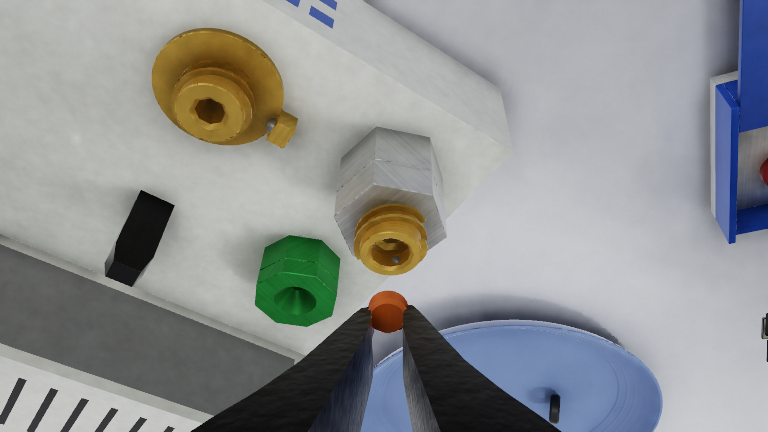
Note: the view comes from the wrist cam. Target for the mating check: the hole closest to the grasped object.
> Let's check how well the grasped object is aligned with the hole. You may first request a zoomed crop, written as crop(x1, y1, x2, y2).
crop(320, 190, 450, 320)
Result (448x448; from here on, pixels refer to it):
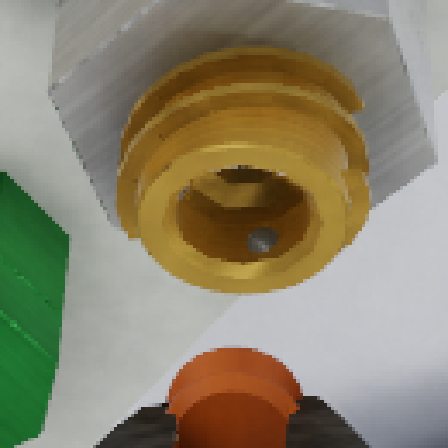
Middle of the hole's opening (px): (242, 223)
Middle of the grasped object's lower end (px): (235, 398)
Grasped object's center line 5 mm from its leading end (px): (234, 429)
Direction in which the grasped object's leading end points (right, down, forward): [0.04, -0.40, 0.92]
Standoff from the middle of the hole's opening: 19.5 mm
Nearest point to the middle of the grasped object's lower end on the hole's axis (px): (238, 383)
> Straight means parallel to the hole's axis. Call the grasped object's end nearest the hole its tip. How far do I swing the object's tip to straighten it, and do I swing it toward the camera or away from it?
18°, toward the camera
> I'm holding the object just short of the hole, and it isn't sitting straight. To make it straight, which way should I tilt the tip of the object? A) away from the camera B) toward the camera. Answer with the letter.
B
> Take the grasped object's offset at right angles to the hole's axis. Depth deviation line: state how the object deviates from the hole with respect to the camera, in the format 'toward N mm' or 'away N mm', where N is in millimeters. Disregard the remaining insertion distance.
away 2.0 mm
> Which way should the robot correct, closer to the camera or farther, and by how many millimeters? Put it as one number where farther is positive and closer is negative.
-2.0 mm
